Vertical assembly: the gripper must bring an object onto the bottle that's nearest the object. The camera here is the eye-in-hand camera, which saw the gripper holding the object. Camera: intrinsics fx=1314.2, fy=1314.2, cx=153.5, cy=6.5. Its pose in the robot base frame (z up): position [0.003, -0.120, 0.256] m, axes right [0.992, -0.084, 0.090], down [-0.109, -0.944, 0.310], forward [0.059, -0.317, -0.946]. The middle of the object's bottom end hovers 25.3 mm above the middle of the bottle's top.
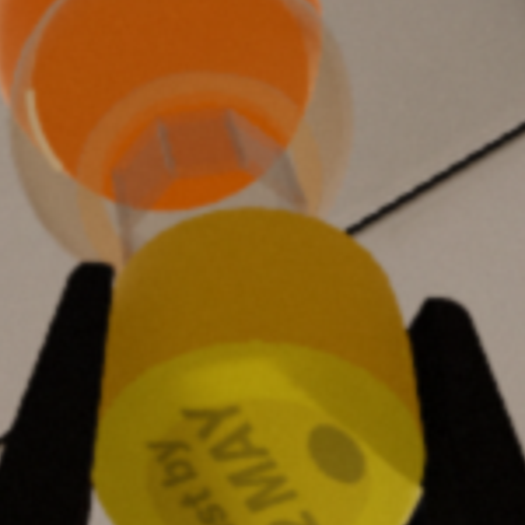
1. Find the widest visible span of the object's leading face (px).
294
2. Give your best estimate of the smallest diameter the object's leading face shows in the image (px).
229
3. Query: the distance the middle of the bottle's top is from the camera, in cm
15.2 cm
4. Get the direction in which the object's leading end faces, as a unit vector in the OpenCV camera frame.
[0.04, -0.45, 0.89]
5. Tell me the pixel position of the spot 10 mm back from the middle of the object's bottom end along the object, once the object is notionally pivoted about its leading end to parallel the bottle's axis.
x=270, y=389
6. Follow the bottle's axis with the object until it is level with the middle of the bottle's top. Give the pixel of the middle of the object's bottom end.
x=215, y=205
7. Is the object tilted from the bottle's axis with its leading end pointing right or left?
right
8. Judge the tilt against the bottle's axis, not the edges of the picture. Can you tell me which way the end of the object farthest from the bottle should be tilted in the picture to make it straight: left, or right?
Right
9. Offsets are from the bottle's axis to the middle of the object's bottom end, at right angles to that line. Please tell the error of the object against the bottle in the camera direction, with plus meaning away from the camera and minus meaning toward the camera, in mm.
-5 mm
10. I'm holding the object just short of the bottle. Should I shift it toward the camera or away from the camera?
I should shift it away from the camera.
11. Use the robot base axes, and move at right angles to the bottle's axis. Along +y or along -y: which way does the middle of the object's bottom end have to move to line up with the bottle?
-y
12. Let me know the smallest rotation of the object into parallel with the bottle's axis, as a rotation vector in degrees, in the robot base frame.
[-8, 8, 0]
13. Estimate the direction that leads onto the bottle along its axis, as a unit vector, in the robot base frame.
[0.00, 0.00, -1.00]
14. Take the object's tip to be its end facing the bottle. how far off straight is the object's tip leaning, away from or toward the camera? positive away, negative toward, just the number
-7°
